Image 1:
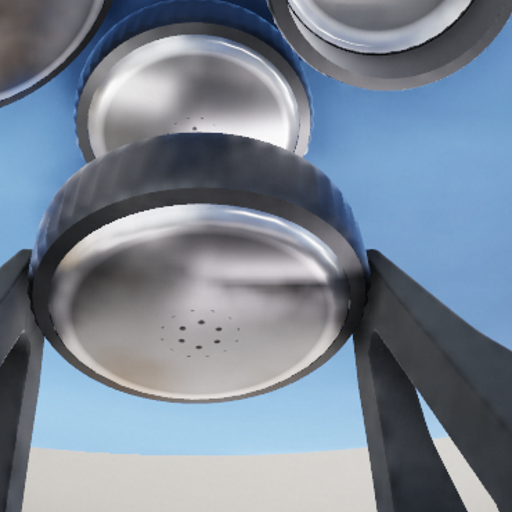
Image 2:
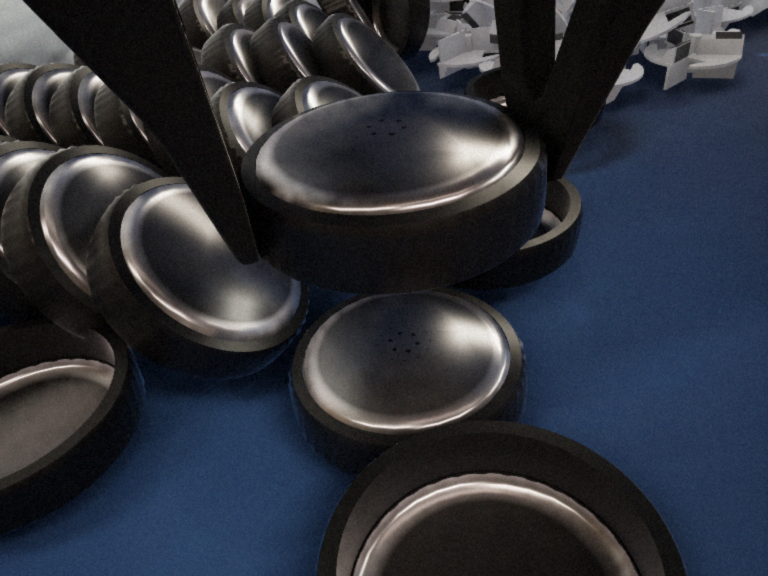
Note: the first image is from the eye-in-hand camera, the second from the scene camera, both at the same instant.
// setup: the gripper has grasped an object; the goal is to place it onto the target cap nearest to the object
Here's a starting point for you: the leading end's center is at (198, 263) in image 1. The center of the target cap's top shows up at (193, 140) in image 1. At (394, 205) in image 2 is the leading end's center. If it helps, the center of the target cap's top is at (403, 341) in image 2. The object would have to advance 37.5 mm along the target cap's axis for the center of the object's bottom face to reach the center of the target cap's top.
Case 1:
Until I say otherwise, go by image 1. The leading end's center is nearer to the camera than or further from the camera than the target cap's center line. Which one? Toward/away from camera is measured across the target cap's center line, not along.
further
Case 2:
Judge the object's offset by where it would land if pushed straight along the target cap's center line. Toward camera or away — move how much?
1.9 mm toward the camera.
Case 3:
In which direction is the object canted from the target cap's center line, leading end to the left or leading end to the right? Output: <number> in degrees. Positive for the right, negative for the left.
0
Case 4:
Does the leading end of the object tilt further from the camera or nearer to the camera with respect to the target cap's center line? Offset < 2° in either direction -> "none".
none
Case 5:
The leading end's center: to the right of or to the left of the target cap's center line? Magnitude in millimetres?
0.3 mm right
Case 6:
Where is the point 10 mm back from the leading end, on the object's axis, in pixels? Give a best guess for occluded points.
(199, 305)
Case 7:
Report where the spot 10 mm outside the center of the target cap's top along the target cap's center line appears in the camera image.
(194, 166)
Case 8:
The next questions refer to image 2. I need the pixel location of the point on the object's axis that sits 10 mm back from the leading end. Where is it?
(389, 159)
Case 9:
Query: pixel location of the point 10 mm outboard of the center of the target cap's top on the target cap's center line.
(400, 308)
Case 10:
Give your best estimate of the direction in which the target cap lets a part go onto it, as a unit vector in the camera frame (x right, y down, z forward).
[0.10, 0.79, 0.60]
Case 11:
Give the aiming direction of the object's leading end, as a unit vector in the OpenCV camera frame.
[0.09, 0.78, 0.61]
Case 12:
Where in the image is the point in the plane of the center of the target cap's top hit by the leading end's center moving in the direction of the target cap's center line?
(408, 346)
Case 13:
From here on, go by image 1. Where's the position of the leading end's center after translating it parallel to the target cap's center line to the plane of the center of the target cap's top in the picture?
(195, 147)
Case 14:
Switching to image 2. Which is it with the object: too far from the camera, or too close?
Too close to the camera, 1.7 mm.
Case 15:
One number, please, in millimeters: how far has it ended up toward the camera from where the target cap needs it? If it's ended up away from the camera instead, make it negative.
+1.7 mm
